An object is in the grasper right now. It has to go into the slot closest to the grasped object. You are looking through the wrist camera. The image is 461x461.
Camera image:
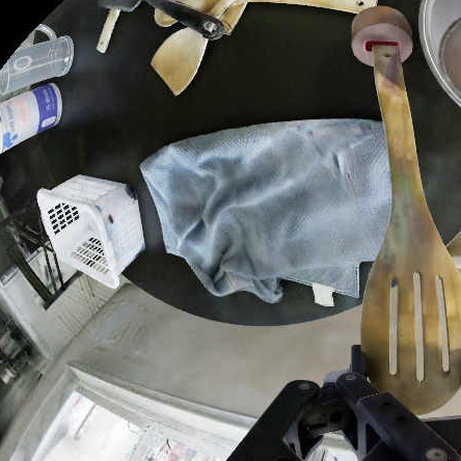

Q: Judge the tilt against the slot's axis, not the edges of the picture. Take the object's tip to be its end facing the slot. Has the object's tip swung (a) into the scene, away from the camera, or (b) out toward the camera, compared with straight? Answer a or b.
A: a
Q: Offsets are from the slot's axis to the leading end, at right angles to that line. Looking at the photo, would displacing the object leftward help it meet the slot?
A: Yes
